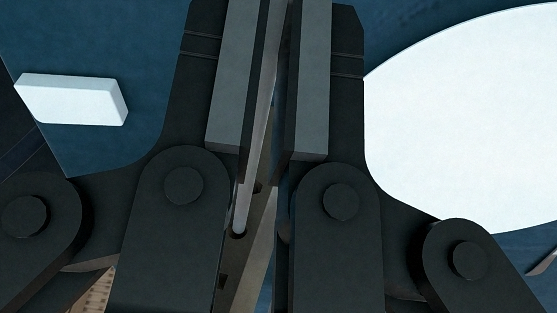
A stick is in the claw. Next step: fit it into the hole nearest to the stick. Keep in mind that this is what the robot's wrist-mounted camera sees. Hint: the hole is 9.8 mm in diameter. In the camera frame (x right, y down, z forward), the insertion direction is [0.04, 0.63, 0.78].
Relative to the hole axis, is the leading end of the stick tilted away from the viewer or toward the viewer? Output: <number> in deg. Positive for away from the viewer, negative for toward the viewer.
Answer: 9
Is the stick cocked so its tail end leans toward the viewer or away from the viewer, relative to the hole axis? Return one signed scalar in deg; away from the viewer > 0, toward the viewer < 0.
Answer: -9
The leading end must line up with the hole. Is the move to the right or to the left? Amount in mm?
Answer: Left, 0.7 mm
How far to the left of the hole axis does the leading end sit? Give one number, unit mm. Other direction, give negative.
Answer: -0.7
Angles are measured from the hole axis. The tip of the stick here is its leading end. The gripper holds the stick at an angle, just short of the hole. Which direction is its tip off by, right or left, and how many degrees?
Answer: Left, 9 degrees
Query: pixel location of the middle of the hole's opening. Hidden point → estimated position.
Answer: (237, 230)
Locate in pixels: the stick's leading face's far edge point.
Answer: (237, 222)
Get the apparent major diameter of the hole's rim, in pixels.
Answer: 21 px
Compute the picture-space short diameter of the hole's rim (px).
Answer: 18 px
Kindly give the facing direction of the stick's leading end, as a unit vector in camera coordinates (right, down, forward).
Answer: [-0.15, 0.53, 0.83]
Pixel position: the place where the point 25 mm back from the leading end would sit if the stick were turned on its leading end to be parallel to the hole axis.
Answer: (231, 200)
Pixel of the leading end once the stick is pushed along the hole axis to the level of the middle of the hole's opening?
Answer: (239, 230)
